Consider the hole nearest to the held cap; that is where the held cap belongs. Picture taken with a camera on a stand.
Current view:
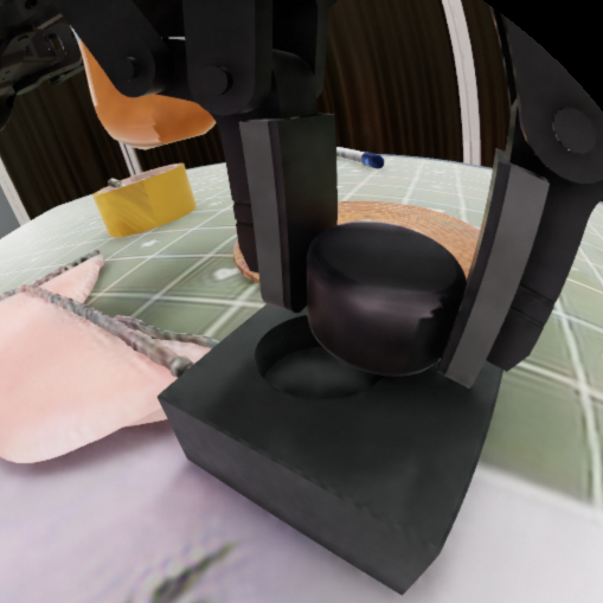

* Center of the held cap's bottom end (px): (377, 326)
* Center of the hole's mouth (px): (322, 350)
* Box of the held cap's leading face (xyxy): [308, 285, 443, 380]
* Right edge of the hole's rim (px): (390, 353)
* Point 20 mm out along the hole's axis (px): (315, 268)
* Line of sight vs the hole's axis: 52.7°
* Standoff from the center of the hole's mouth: 7 mm
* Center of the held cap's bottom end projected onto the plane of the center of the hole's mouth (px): (375, 353)
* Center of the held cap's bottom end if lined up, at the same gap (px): (320, 323)
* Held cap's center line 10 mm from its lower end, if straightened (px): (378, 283)

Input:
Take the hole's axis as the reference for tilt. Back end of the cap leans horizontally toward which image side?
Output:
Right

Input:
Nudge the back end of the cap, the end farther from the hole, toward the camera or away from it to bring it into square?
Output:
Away from it

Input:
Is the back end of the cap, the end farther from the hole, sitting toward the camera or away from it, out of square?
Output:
Toward the camera
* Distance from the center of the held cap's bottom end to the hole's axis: 12 mm
